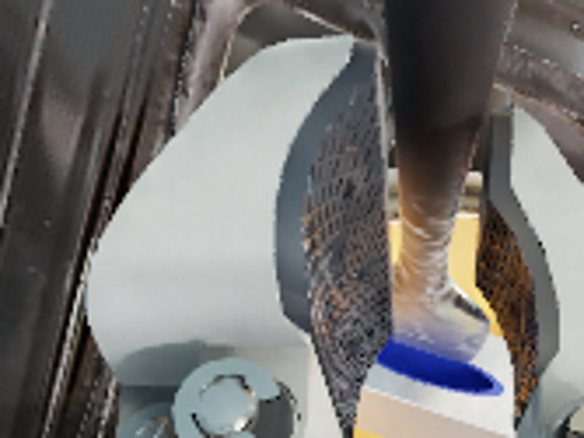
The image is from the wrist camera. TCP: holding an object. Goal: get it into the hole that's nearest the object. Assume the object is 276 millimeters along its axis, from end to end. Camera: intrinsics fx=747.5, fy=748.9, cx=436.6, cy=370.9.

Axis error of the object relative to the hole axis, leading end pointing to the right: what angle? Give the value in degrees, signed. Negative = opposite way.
+1
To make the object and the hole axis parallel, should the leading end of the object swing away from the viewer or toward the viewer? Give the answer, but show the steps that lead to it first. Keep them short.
If it were straight, the object would be seen about 22° from end-on
It's seen about 13° from end-on
Its tail end leans 22 - 13 = 9° toward the viewer, so its leading end points away from the viewer
=> toward
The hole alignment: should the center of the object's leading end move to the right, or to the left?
right
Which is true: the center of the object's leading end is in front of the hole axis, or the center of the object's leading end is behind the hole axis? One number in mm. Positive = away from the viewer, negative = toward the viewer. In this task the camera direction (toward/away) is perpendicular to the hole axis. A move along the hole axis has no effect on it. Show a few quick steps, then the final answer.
Leading end at (415, 347), hole at (427, 365)
Gap along the axis ≈ 1.8 mm
Pushed straight in, it lands at (415, 349)
Its miss has a component of 12.6 px away from the viewer
Scale that way ≈ 2.88 px/mm
Offset = 12.6 / 2.88 = 4.4 mm
=> +4.4
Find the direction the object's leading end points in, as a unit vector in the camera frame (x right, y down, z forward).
[-0.05, 0.20, 0.98]
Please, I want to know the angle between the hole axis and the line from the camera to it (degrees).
21 deg
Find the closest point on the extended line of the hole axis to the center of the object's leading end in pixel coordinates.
(428, 363)
